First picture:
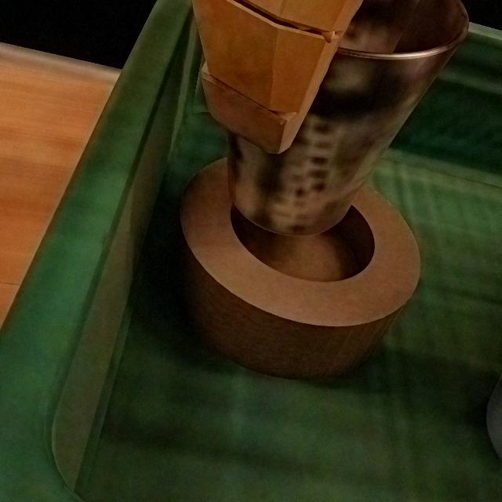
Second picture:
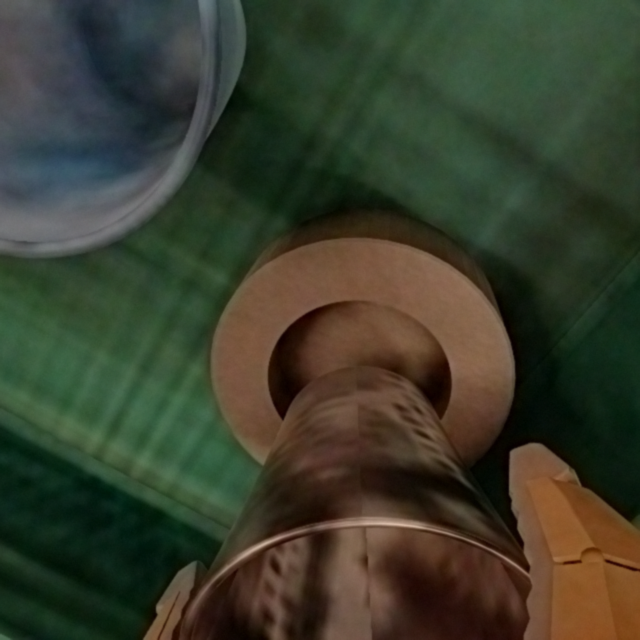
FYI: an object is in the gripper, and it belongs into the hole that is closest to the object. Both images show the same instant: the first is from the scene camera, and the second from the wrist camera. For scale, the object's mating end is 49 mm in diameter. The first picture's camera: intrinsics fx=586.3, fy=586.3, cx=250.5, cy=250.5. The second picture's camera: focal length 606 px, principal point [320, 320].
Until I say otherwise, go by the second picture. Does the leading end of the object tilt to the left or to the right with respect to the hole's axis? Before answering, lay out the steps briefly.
Leading end at [360, 428]
50 mm back along its center line: [366, 557]
If it were straight, that would be at [345, 558]
The difference has a component of 20.7 px to the right
At about 4.51 px/mm, that's 20.7 / 4.51 = 4.6 mm
Its back end leans asin(4.6 / 50) = 5° that way, so its leading end points to the left
=> left
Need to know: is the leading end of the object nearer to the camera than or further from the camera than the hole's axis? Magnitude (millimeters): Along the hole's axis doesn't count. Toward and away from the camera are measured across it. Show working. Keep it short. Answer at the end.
The second picture: leading end at [360, 428], hole at [357, 384]
The first picture: leading end at [287, 195], hole at [303, 225]
Let g be the gap along the axis, d the offset away from the second picture's camera, and s the offset to the right in the second picture
s ≈ 2.2 mm
In the second picture it looks 12.7 mm out along the axis: 0.52 g + 0.86 d - 0.01 s = 12.7
In the first picture it looks 8.2 mm out along the axis: 0.78 g + 0.48 d - 0.4 s = 8.2
Solving: g = 4.0 mm, d = 12.3 mm
=> 12.3 mm further
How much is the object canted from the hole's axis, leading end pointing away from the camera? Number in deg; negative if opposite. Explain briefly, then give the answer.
Leading end at [360, 428]
50 mm back along its center line: [366, 557]
If it were straight, that would be at [345, 558]
The difference has a component of 3.5 px nearer to the camera
At about 3.31 px/mm, that's 3.5 / 3.31 = 1.1 mm
Its back end leans asin(1.1 / 50) = 1° that way, so its leading end points further from the camera
=> +1
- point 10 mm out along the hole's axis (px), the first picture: [311, 205]
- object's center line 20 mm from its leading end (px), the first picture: [298, 152]
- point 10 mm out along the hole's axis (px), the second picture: [355, 403]
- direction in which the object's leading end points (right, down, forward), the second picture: [0.03, -0.41, 0.91]
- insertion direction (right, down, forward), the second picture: [0.12, -0.42, 0.90]
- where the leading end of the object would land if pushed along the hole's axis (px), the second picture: [360, 420]
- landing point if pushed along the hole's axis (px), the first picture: [284, 203]
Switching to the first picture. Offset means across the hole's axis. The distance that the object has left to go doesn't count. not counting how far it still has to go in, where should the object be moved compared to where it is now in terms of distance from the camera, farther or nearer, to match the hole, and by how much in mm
nearer, 8.5 mm
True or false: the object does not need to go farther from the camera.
True
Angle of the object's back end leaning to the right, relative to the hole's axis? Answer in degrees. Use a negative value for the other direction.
-3
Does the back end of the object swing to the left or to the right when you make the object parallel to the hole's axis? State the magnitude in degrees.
3 deg right
